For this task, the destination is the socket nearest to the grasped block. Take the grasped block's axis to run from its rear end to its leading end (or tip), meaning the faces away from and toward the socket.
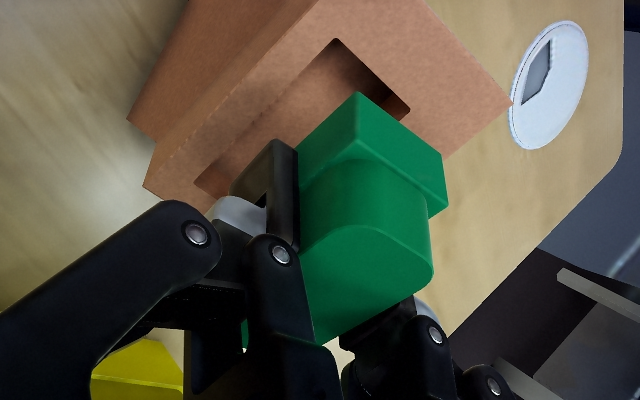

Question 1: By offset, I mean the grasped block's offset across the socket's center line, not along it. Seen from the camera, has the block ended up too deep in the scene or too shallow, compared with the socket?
Too deep
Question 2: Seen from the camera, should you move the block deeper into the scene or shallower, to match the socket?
Shallower
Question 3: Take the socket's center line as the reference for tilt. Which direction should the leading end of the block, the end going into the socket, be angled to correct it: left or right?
left
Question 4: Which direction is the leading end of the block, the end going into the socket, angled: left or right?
right
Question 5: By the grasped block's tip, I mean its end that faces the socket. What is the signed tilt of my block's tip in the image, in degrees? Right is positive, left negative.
8.8°
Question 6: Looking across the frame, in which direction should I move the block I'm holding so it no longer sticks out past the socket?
To the left.
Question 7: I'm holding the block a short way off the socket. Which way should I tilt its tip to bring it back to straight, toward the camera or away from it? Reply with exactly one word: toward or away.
away
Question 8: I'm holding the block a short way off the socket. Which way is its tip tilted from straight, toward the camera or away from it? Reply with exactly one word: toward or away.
toward
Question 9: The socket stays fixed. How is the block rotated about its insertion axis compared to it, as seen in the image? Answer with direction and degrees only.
counterclockwise 5.0 degrees
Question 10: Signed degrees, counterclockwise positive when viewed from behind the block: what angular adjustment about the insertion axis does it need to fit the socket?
-5.0
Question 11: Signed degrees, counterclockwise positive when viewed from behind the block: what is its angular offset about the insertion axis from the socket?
+5.0
